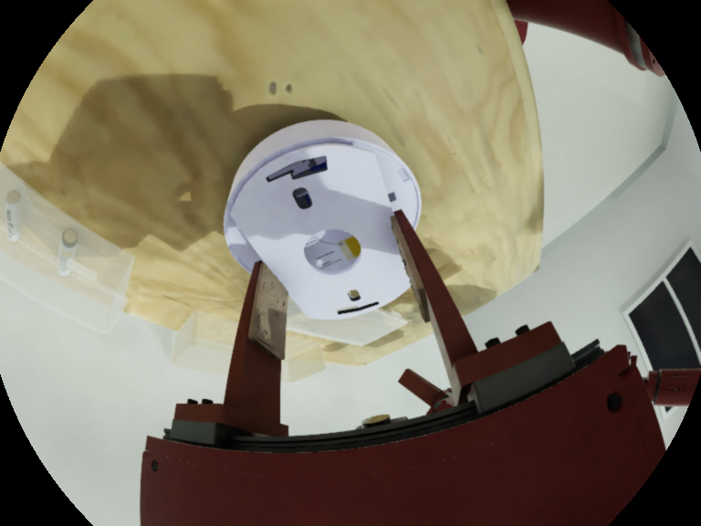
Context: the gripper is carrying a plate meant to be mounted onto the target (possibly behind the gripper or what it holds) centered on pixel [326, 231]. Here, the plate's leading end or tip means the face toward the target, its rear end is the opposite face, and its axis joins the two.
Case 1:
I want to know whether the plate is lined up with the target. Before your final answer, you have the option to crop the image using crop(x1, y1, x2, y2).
crop(50, 0, 460, 410)
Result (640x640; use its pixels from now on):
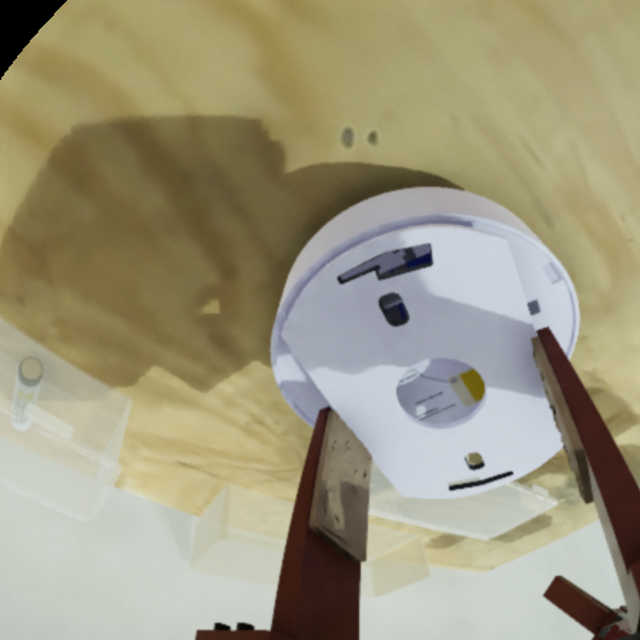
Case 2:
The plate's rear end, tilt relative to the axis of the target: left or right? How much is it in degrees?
7° left
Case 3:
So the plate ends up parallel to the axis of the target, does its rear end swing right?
yes
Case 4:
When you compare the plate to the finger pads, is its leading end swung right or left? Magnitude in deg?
Can't tell exactly from this view: somewhere between 35° left and 6° right. I'd look again from closer, or from another side.
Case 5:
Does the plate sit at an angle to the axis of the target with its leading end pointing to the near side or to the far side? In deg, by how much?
11° to the far side
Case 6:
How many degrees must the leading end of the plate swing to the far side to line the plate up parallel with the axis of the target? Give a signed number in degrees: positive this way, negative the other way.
-11
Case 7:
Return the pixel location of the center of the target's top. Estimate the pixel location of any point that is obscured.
[431, 360]
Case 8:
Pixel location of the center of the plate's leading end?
[439, 392]
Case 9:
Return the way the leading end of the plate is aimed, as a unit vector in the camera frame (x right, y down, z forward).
[-0.08, -0.66, 0.75]
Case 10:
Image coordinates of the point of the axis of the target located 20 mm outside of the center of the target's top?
[443, 410]
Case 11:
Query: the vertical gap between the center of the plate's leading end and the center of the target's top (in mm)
13.9
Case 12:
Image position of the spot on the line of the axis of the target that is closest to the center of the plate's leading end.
[439, 394]
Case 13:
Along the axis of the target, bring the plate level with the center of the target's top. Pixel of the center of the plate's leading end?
[431, 358]
